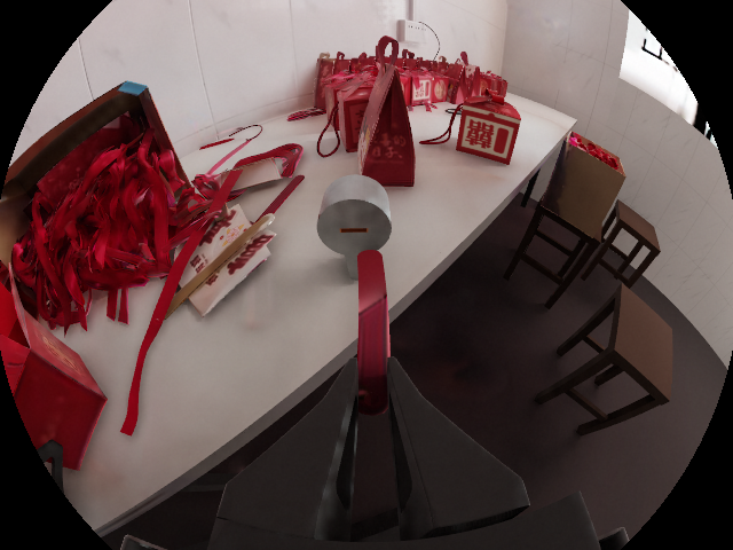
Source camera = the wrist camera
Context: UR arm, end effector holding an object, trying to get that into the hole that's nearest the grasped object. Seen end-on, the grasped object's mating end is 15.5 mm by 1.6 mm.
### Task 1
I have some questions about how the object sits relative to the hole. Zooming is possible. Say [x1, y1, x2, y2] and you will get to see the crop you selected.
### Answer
[320, 200, 450, 330]
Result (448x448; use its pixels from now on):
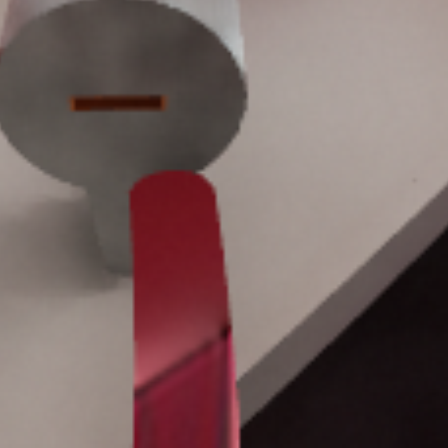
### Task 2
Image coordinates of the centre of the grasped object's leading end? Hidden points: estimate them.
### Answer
(173, 173)
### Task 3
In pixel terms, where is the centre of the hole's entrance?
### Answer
(117, 103)
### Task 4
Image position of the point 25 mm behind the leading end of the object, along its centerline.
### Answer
(175, 283)
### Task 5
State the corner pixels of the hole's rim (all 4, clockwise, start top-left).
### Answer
(73, 97), (161, 96), (162, 109), (74, 110)
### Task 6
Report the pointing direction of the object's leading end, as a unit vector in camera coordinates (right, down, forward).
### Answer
[0.00, -0.77, 0.64]
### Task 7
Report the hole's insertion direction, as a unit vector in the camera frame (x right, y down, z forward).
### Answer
[0.00, -0.76, 0.65]
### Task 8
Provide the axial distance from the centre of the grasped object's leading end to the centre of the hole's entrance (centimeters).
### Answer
1.84
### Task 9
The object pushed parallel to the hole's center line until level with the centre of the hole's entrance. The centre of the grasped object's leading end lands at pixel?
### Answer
(173, 107)
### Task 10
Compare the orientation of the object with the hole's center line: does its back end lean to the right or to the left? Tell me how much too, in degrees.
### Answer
0 degrees
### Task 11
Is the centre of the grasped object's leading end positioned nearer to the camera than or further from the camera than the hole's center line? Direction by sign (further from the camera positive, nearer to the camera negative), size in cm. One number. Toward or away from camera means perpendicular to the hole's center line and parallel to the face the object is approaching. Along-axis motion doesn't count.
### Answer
0.06
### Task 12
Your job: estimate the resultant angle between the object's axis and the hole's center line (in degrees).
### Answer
1
